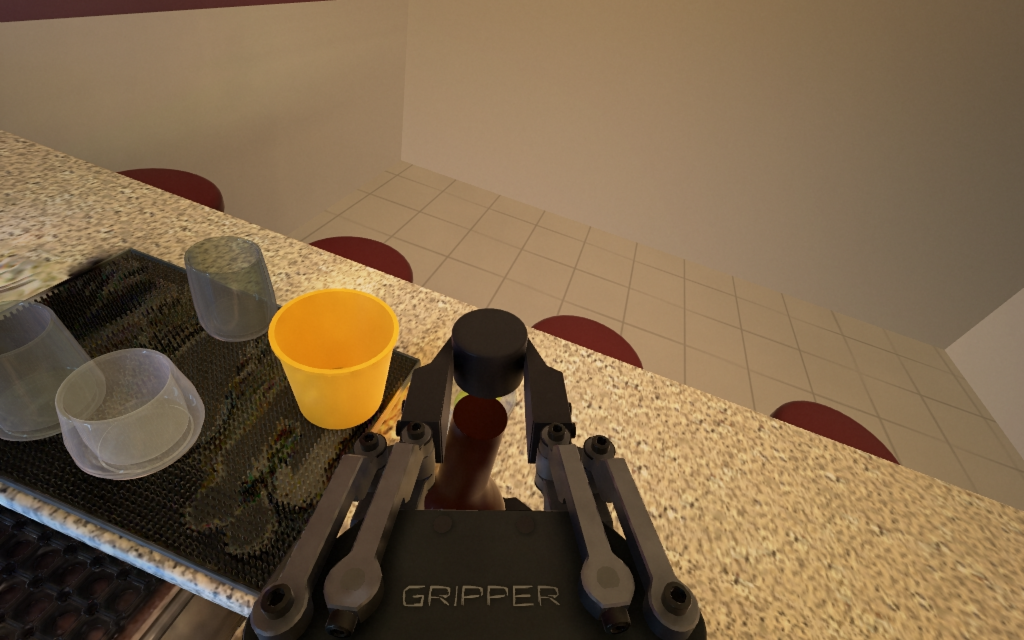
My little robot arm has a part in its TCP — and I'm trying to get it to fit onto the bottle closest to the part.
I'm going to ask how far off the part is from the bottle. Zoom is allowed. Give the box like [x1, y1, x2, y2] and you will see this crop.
[340, 240, 550, 450]
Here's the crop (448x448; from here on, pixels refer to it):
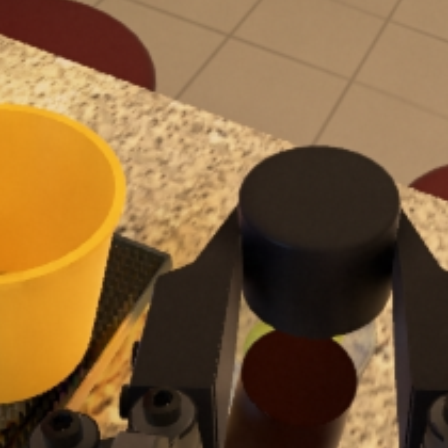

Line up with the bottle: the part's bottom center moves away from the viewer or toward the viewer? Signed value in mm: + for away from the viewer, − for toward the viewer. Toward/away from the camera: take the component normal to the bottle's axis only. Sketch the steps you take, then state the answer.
Bottom at (316, 280), bottle at (300, 372)
Gap along the axis ≈ 37.3 mm
Pushed straight on, it lands at (288, 384)
Its miss has a component of 15.2 px toward the viewer
Scale that way ≈ 3.57 px/mm
Offset = 15.2 / 3.57 = 4.3 mm
So: 4.3

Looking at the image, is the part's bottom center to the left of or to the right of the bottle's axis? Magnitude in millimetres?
2.1 mm left

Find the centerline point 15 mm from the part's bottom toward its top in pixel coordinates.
(318, 226)

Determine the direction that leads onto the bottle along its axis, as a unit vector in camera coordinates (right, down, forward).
[-0.21, 0.73, 0.65]

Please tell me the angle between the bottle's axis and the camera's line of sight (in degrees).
36
